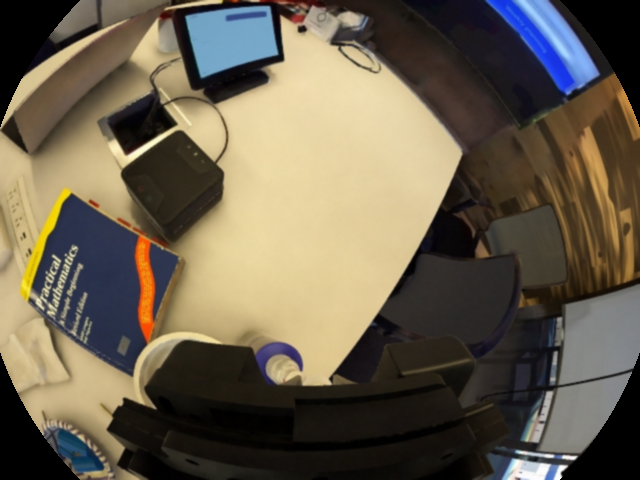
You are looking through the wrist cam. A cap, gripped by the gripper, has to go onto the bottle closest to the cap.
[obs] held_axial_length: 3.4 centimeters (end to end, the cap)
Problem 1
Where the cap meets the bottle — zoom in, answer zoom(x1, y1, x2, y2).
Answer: zoom(250, 350, 350, 450)
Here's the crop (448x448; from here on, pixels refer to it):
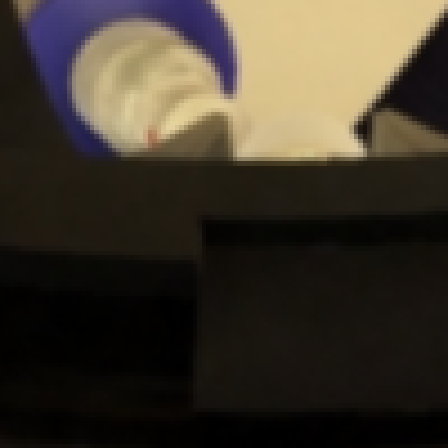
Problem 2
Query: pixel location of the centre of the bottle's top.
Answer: (207,139)
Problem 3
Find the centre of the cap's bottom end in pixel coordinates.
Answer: (302,175)
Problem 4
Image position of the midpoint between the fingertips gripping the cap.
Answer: (297,133)
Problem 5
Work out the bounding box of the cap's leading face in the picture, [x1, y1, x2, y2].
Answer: [233, 112, 371, 238]
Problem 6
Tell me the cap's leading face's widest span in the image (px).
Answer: 138
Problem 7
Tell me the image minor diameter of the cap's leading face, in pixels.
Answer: 125
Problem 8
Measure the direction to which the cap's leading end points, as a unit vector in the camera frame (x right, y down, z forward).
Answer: [-0.01, 0.43, 0.90]
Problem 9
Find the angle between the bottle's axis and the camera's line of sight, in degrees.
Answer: 25.8
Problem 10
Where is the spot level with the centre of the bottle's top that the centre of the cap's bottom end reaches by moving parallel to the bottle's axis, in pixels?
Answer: (260,148)
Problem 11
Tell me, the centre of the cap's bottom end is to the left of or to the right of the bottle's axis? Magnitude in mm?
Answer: 9.9 mm right
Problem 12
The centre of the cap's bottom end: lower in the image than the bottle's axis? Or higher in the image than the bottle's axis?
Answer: Lower
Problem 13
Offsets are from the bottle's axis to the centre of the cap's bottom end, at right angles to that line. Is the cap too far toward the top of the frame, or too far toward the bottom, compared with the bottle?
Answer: Too far toward the bottom
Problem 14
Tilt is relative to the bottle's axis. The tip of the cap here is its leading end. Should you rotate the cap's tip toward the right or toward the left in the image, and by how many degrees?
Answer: Toward the left, 24.7°
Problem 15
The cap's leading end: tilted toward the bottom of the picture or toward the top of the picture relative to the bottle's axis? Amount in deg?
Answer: 7.8 degrees down
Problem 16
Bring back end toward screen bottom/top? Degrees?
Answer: Toward screen bottom, 7.8°
